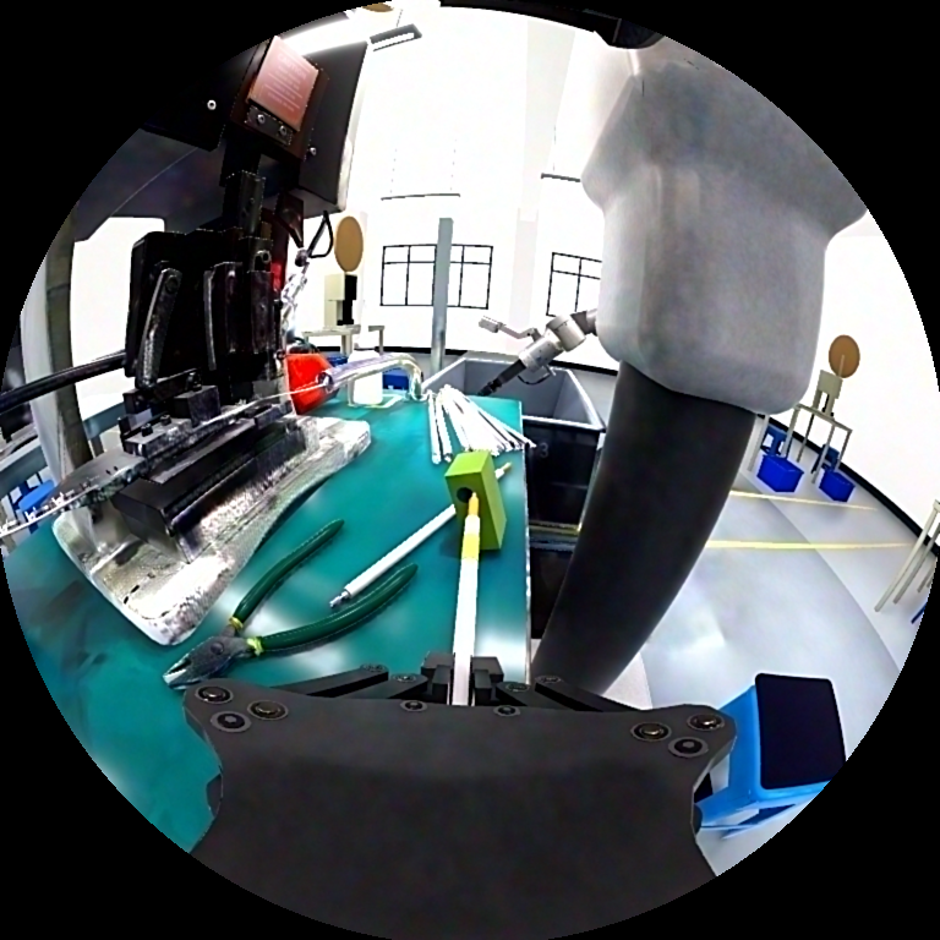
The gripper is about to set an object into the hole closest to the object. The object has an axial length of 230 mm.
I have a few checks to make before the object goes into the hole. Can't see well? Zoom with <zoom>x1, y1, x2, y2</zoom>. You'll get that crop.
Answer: <zoom>410, 440, 540, 570</zoom>
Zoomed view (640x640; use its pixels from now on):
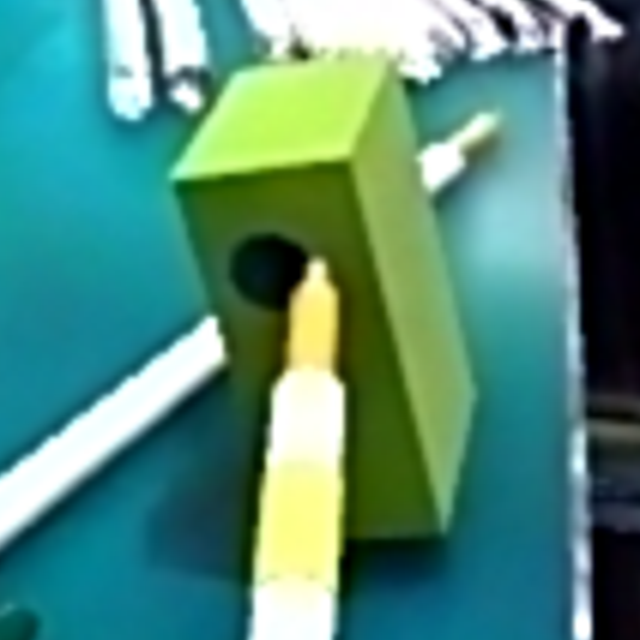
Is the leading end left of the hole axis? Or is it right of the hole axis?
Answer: Right
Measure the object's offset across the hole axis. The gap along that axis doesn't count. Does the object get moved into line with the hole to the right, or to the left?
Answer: left
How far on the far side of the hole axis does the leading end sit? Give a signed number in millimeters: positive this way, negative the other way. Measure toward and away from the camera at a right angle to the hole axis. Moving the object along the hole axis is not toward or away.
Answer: -5.0
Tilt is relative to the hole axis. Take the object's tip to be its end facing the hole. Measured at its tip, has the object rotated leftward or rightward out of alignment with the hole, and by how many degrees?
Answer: Leftward, 10°
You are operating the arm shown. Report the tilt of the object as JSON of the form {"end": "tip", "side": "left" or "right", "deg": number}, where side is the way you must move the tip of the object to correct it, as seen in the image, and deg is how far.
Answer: {"end": "tip", "side": "right", "deg": 10}
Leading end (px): (317, 268)
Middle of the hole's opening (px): (272, 273)
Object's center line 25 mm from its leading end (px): (308, 394)
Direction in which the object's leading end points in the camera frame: [0.05, -0.49, 0.87]
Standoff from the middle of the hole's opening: 2.7 mm
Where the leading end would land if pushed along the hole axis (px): (321, 257)
